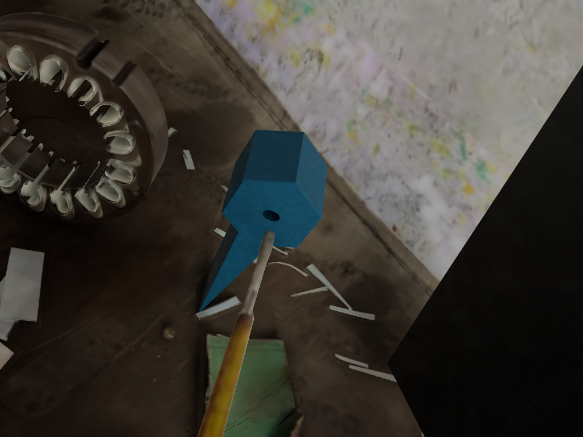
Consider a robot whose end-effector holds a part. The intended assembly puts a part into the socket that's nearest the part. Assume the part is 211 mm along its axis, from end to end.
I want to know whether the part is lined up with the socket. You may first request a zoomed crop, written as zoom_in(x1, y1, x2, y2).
zoom_in(210, 170, 320, 280)
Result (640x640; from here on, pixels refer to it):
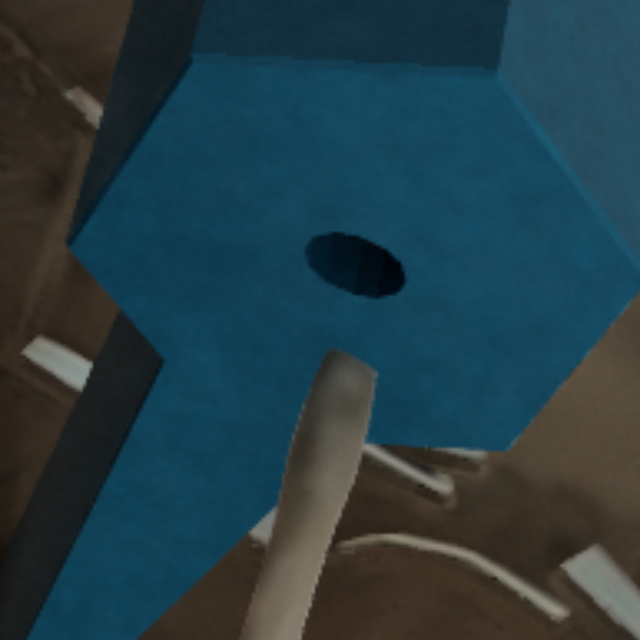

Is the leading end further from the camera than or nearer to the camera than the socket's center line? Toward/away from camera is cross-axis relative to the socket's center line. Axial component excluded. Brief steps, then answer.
Leading end at [352, 359], socket at [355, 265]
Gap along the axis ≈ 14.0 mm
Pushed straight in, it lands at [379, 221]
Its miss has a component of 47.6 px nearer to the camera
Scale that way ≈ 10.4 px/mm
Offset = 47.6 / 10.4 = 4.6 mm
Final answer: nearer

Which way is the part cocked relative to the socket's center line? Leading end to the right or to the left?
right

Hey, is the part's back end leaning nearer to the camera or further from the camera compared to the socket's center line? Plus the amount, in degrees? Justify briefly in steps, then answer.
Leading end at [352, 359]
20 mm back along its center line: [299, 539]
If it were straight, that would be at [310, 577]
The difference has a component of 32.3 px nearer to the camera
At about 10.68 px/mm, that's 32.3 / 10.68 = 3.0 mm
Its back end leans asin(3.0 / 20) = 9° that way, so its leading end points further from the camera
Final answer: nearer, 9°
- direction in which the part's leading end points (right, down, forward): [0.14, -0.55, 0.82]
